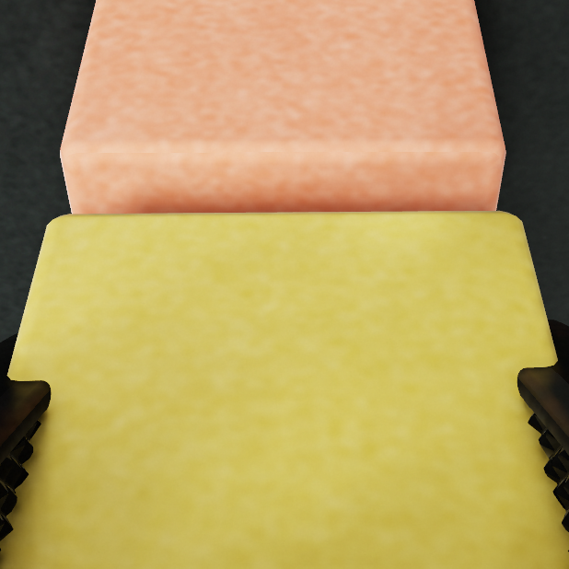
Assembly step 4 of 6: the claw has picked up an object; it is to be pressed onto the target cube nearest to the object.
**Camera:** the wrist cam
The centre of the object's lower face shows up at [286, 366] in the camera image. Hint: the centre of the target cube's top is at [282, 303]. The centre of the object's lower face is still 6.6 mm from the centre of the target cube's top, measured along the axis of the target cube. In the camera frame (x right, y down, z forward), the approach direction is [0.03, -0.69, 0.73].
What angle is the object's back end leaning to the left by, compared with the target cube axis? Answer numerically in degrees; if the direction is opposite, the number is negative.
-1

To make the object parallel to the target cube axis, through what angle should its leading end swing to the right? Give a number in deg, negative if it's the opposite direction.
1

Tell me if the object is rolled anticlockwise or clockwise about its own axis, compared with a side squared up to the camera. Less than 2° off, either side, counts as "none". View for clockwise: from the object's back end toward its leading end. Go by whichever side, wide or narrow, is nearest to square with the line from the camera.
none

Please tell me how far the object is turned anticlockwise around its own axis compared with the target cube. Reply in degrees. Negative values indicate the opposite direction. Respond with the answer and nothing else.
0

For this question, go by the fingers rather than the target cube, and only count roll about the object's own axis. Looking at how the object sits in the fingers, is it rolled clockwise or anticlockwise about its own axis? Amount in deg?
Clockwise, 1°

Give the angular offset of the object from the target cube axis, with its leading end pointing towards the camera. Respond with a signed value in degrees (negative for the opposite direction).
-4

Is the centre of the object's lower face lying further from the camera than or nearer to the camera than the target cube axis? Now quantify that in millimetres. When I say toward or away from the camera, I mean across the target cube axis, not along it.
0 mm

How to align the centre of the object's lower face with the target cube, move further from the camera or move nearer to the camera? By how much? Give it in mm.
0 mm

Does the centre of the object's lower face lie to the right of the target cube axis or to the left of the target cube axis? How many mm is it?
0 mm
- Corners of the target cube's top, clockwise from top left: [54, 151], [509, 153], [462, 424], [108, 419]
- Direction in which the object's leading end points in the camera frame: [0.02, -0.63, 0.78]
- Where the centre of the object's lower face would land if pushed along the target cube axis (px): [287, 305]
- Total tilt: 4°
